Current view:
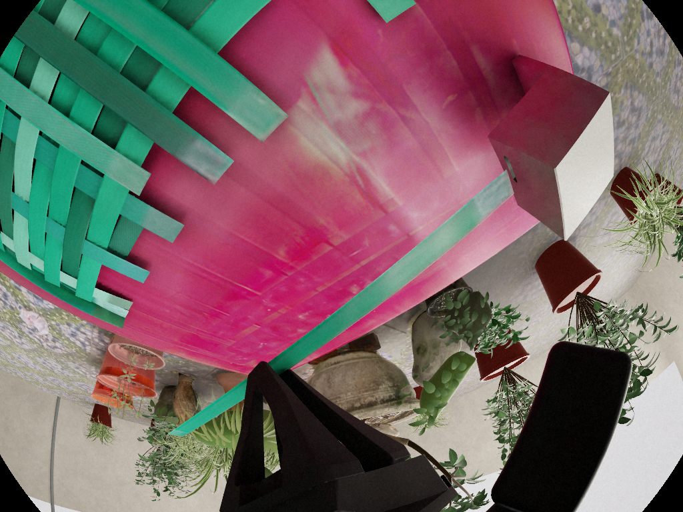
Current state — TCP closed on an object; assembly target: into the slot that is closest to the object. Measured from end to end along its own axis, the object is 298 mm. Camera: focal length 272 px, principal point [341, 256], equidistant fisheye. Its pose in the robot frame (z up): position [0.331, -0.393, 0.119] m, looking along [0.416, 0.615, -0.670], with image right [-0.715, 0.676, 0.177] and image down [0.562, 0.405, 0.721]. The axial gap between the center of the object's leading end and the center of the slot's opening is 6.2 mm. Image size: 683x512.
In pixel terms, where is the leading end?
[510, 182]
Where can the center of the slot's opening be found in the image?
[511, 170]
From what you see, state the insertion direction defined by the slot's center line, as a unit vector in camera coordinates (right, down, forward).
[0.67, -0.69, -0.28]
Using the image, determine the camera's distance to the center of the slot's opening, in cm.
12.7 cm
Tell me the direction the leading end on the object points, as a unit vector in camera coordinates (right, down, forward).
[0.72, -0.64, -0.26]
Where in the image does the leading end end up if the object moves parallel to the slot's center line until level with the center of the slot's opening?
[519, 172]
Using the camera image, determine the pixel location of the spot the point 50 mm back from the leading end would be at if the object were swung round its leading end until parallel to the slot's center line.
[428, 267]
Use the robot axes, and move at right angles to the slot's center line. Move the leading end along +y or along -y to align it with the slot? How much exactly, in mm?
+y, 1.9 mm
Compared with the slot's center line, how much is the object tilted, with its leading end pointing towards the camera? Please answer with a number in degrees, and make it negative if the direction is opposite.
-2
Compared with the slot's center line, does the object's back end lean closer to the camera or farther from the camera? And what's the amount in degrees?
Closer, 2 degrees
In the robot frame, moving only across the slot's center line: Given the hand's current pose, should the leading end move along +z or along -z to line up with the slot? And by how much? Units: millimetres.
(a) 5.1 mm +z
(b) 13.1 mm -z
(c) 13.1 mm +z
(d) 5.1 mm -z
d
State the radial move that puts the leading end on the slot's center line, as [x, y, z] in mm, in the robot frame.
[1.0, 1.9, -5.1]
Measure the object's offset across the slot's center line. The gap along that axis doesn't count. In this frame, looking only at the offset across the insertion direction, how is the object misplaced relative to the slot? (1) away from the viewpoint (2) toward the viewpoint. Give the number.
2
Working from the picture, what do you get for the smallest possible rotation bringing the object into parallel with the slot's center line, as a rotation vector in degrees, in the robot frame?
[-1, -3, 4]
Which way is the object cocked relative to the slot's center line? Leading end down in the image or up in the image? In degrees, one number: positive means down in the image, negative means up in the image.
4
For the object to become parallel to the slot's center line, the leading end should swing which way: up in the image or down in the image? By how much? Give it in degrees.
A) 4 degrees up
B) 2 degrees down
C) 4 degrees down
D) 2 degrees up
A
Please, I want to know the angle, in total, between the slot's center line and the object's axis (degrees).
5 degrees
